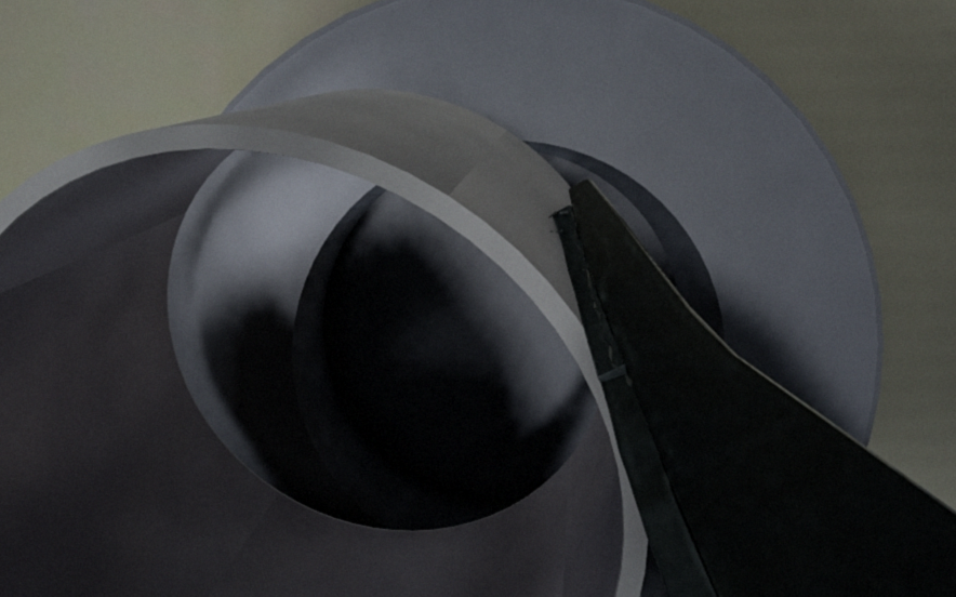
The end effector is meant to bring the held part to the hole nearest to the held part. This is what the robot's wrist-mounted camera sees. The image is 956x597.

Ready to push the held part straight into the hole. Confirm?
Not yet. Tilt the held part's tail end 9° right and 11° up in the image, pivoting on its leading end. Move the held part 22.2 mm right and 7.4 mm down in the image. Then slide it straight in.
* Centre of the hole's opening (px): x=507, y=358
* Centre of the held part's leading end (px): x=378, y=334
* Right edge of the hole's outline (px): x=724, y=359
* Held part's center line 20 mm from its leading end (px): x=339, y=388
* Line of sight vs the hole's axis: 13°
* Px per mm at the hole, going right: 5.3
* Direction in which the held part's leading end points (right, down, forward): [0.17, -0.28, 0.95]
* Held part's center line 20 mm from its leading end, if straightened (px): x=360, y=363
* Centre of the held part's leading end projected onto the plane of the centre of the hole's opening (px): x=388, y=318
